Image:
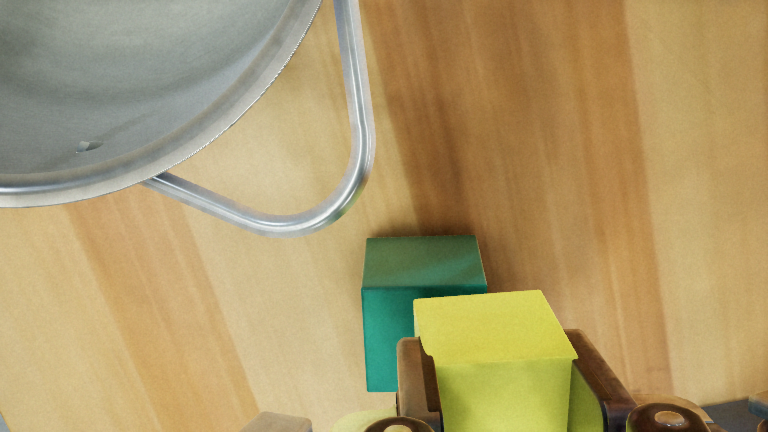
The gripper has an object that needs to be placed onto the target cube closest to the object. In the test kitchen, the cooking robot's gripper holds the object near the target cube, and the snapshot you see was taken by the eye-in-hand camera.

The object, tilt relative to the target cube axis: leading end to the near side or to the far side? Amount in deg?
Far side, 1 degree
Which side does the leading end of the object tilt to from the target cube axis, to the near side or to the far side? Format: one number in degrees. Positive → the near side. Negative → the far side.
-1
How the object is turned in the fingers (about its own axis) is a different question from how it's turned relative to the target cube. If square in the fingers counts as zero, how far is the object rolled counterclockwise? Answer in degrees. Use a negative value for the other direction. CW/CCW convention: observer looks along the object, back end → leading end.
+1
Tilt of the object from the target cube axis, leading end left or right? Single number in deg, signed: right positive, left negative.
-5
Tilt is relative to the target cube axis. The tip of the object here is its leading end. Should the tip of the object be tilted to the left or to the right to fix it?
The tip should be tilted to the right.
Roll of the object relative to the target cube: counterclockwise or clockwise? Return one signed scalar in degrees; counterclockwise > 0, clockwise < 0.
+1
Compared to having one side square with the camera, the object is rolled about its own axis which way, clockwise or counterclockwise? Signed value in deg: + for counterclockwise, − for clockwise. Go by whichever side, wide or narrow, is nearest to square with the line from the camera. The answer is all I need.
-16
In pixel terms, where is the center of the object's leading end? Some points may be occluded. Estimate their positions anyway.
[477, 349]
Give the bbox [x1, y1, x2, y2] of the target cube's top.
[359, 284, 488, 394]
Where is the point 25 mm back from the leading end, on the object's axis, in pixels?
[499, 412]
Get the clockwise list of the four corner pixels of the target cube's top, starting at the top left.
[359, 287], [488, 284], [486, 391], [366, 394]
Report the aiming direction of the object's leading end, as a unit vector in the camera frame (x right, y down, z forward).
[-0.06, -0.35, 0.93]
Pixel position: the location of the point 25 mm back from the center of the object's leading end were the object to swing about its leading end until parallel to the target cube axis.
[489, 416]
